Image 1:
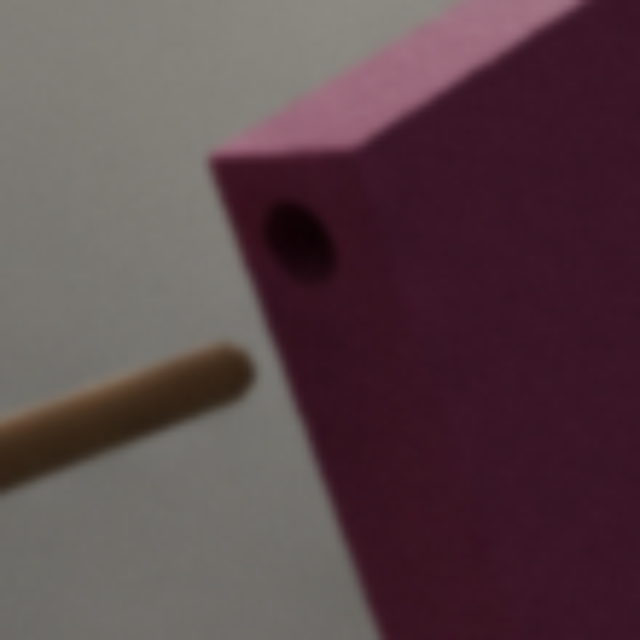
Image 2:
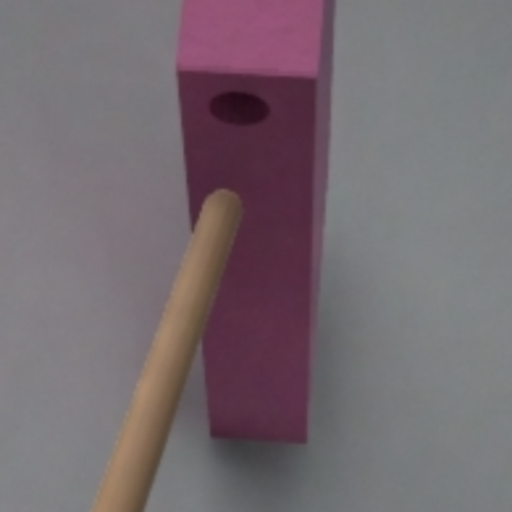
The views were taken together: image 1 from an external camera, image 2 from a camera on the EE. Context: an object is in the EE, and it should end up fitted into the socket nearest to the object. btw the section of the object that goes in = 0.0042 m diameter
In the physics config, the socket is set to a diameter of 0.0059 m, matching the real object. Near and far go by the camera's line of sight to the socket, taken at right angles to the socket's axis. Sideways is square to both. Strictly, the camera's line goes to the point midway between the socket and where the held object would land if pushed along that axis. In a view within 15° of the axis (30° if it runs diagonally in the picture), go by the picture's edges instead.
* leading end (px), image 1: (248, 363)
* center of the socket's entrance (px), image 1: (299, 244)
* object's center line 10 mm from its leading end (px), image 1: (110, 415)
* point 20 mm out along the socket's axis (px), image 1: (73, 393)
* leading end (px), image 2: (228, 195)
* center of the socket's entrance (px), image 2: (239, 108)
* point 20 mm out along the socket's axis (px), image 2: (221, 294)
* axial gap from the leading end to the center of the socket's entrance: 6.7 mm
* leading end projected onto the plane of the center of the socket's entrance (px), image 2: (233, 135)
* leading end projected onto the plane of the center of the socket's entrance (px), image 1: (318, 314)

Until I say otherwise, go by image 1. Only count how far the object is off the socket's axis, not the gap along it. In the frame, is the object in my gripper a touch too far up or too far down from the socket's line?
down

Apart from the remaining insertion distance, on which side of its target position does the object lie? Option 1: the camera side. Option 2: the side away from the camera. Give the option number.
2

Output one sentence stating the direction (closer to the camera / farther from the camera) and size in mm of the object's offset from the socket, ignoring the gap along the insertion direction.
The object is 2.5 mm farther from the camera.

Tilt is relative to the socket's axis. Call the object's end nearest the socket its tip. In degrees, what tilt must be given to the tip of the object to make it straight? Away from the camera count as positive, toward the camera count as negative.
+6°

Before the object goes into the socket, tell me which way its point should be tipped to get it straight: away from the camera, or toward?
Away

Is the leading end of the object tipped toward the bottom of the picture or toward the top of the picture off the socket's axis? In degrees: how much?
12° down

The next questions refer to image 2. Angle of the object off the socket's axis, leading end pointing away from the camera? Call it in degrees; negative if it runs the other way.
8

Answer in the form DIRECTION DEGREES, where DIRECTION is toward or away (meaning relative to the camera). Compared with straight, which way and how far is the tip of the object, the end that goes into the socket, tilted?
away 8
